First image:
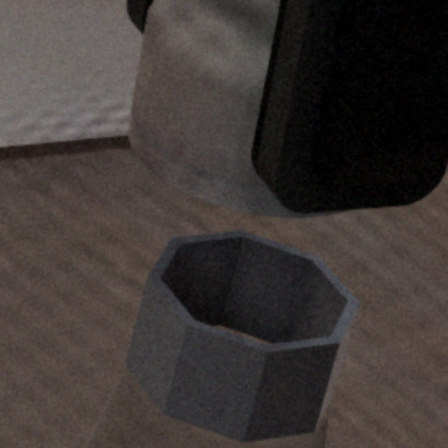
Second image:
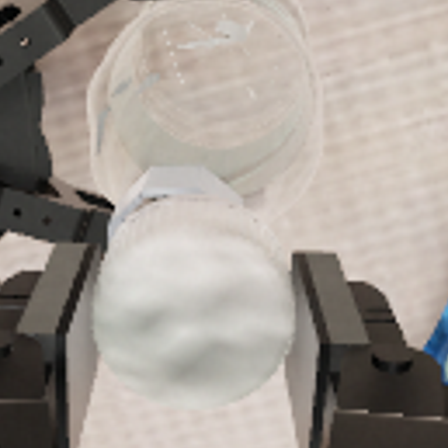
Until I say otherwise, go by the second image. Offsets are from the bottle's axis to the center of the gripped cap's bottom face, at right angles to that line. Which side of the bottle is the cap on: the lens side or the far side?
the lens side
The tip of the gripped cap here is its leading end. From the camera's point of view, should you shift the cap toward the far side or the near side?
The far side
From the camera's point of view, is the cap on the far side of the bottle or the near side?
The near side
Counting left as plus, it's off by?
-5 mm
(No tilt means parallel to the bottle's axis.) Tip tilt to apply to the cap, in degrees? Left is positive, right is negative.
-3°
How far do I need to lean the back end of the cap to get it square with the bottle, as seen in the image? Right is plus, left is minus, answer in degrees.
-3°
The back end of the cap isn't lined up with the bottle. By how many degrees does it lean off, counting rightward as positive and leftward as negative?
+3°
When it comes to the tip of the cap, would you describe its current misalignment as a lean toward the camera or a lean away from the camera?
Away
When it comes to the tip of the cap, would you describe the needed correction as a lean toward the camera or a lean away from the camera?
Toward
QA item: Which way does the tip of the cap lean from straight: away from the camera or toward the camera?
The tip leans 2° away from the camera.
